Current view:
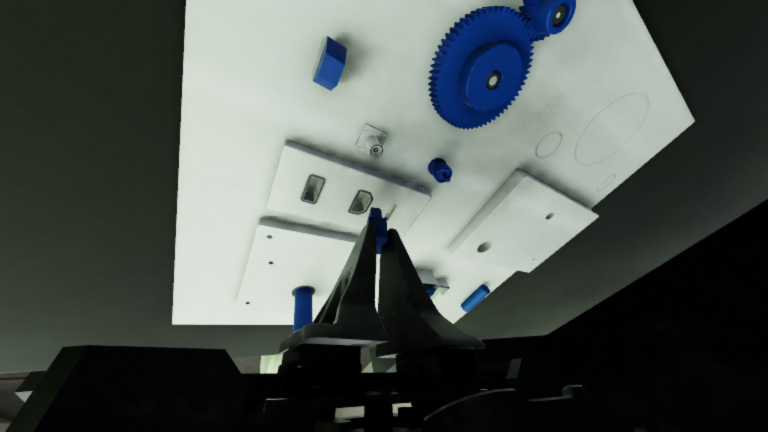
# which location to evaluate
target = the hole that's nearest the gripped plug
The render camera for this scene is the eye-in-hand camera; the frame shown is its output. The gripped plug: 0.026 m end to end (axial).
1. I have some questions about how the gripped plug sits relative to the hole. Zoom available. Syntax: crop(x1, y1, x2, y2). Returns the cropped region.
crop(320, 150, 420, 250)
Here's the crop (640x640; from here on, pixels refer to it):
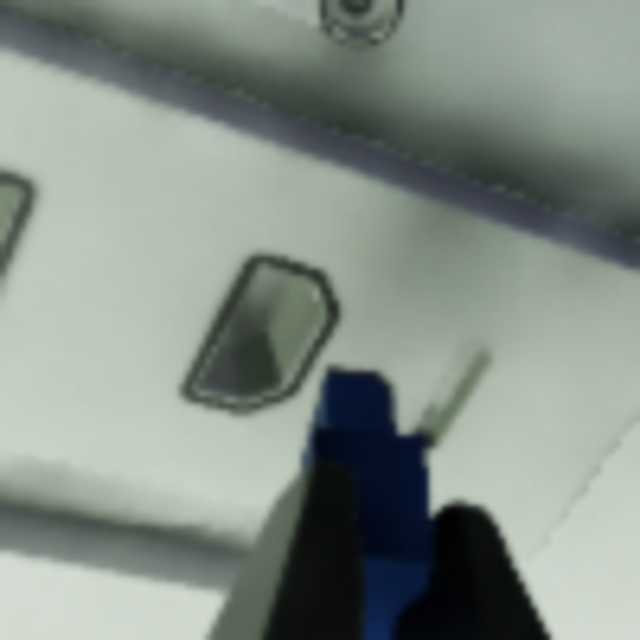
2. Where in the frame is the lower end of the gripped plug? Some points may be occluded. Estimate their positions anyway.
(347, 416)
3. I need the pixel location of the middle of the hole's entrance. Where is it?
(265, 339)
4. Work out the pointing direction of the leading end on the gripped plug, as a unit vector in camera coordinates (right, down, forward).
[-0.05, -0.78, 0.62]
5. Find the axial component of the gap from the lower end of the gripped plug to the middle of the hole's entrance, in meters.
0.0140 m
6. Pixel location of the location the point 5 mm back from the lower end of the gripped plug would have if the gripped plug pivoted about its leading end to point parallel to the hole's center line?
(357, 445)
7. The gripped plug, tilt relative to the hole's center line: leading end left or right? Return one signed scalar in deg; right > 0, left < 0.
12
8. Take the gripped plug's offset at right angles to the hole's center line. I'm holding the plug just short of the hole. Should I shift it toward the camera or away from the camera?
I should shift it toward the camera.
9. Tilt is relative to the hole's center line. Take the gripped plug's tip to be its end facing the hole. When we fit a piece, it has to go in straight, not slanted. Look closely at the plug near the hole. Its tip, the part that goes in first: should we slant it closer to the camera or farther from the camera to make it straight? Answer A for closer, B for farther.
B
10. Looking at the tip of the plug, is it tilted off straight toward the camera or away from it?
Toward
